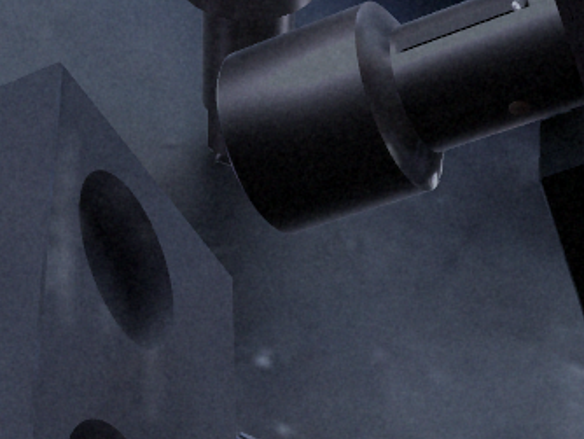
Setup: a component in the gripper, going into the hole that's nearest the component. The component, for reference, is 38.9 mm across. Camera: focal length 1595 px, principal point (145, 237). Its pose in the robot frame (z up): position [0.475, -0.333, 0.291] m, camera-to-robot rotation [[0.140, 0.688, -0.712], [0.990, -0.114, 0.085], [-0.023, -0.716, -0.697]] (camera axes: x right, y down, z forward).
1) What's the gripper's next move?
Swing the component's back end 6° away from the viewer, pivoting on its leading end. Shift the component 13 mm toward the bottom of the picture and 1 mm away from the viewer. Then guide it straight in.
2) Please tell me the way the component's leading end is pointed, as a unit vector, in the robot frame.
[-0.26, -0.82, -0.51]
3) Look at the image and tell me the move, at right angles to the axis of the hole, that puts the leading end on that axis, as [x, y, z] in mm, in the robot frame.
[8.6, 3.3, -9.3]
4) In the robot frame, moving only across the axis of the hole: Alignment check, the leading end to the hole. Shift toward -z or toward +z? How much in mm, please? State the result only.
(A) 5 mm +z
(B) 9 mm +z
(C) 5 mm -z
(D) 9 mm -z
D
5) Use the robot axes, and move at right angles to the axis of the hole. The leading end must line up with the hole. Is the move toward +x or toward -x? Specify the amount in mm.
+x, 9 mm
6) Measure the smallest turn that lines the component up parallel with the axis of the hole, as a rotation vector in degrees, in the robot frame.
[-3, -2, 5]
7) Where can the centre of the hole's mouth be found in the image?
(128, 259)
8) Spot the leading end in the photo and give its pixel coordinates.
(263, 143)
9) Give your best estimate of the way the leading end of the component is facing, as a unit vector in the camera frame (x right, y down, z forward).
[-0.84, 0.28, 0.47]
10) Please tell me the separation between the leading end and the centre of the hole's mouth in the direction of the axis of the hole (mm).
37 mm
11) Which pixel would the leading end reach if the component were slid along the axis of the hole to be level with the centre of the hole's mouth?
(106, 202)
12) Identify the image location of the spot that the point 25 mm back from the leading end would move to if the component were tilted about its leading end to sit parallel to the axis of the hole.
(377, 101)
